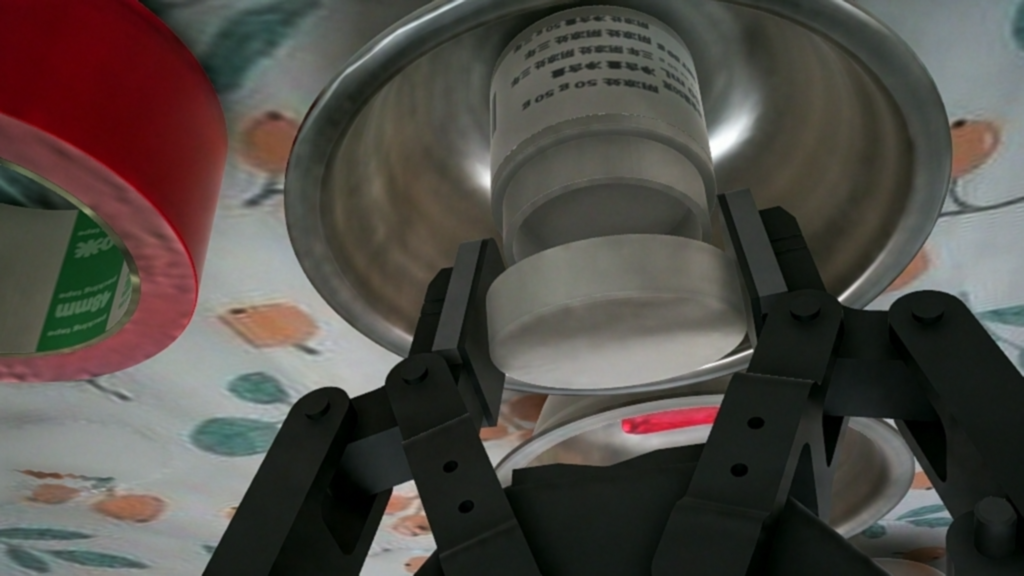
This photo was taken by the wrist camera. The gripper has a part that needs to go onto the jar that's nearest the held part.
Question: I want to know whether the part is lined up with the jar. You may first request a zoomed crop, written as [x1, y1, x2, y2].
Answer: [410, 80, 780, 450]
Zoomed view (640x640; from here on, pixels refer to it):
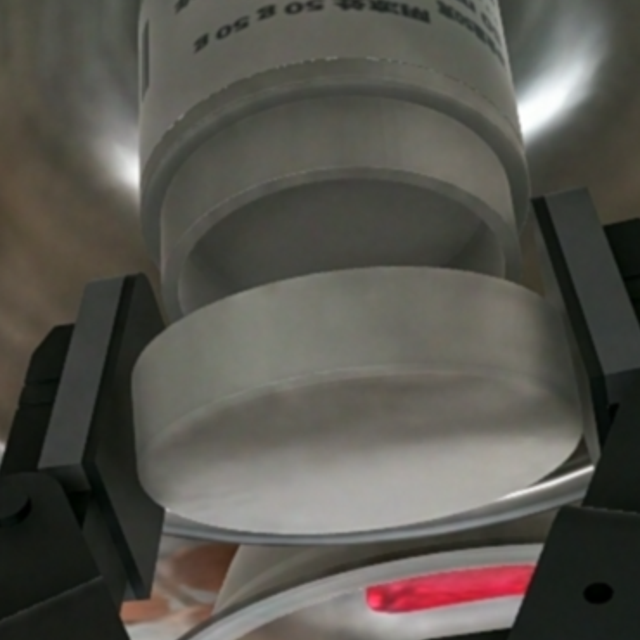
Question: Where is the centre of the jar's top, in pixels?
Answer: (341, 289)
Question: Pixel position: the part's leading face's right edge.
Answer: (566, 340)
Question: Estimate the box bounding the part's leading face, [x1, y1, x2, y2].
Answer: [131, 265, 566, 446]
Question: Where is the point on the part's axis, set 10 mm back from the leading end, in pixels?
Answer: (357, 445)
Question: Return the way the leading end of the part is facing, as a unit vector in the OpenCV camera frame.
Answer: [-0.07, -0.91, 0.41]
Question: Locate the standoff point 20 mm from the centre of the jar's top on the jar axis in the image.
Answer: (354, 428)
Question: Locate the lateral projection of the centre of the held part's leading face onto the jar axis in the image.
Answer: (346, 351)
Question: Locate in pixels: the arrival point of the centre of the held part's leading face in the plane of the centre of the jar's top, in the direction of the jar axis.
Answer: (341, 304)
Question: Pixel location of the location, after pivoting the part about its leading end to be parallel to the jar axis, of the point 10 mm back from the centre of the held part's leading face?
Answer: (354, 437)
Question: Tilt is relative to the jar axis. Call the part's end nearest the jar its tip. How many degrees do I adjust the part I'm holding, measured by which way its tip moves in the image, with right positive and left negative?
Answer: 2°
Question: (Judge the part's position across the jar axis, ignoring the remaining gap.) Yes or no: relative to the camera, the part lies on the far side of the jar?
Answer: Yes
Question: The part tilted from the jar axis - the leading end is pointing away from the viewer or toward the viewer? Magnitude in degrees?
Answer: 12° toward
